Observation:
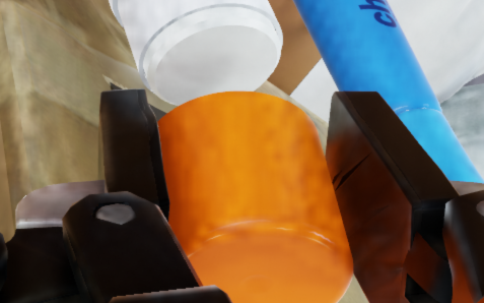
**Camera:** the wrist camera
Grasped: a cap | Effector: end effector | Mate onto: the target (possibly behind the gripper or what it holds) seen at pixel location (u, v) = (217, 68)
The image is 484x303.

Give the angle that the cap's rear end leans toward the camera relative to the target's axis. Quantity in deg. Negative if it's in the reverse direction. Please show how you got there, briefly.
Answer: If it were straight, the cap would be seen about 56° from end-on
It's seen about 49° from end-on
Its rear end leans 56 - 49 = 7° toward the camera, so its leading end points away from the camera
So: 7
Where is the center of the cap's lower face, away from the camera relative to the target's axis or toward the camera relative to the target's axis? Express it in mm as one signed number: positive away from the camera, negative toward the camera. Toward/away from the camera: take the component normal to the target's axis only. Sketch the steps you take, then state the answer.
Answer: Leading end at [230, 150], target at [217, 68]
Gap along the axis ≈ 15.0 mm
Pushed straight on, it lands at [204, 79]
Its miss has a component of 5.5 px away from the camera
Scale that way ≈ 3.71 px/mm
Offset = 5.5 / 3.71 = 1.5 mm
So: 1.5
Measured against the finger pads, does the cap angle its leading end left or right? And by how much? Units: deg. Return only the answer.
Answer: 0°
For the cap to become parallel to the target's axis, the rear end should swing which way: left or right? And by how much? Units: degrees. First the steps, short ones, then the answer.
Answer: Leading end at [230, 150]
20 mm back along its center line: [247, 254]
If it were straight, that would be at [270, 259]
The difference has a component of 19.6 px left
At about 6.96 px/mm, that's 19.6 / 6.96 = 2.8 mm
Its rear end leans asin(2.8 / 20) = 8° that way, so its leading end points right
So: Right, 8°
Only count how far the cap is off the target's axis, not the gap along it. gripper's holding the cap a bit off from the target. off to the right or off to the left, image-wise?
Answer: to the left
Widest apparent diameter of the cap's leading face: 177 px
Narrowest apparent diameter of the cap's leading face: 114 px
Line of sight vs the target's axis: 52°
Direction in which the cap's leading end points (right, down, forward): [0.00, -0.67, 0.74]
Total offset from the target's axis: 3.0 mm
